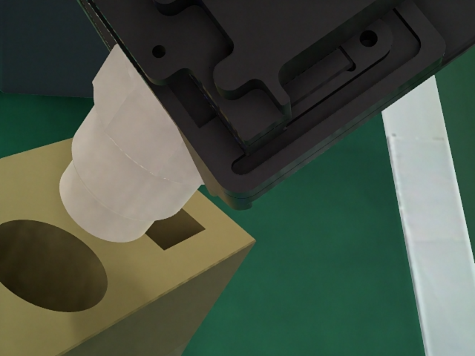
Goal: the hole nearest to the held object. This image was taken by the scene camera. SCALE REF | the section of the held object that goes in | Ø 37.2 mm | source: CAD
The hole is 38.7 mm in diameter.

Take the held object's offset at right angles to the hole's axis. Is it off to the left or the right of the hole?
right

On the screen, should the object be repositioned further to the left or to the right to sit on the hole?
It should be repositioned further to the left.

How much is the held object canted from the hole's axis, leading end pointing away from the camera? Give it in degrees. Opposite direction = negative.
10

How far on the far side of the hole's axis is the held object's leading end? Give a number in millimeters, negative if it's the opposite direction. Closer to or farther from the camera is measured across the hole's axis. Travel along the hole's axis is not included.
11

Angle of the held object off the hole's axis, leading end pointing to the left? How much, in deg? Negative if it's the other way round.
6

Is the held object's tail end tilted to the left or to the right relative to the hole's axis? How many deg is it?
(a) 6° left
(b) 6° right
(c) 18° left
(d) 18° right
b
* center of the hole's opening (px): (47, 264)
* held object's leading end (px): (104, 202)
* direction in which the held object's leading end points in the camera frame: [-0.53, 0.60, 0.60]
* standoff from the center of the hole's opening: 21 mm
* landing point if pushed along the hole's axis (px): (76, 253)
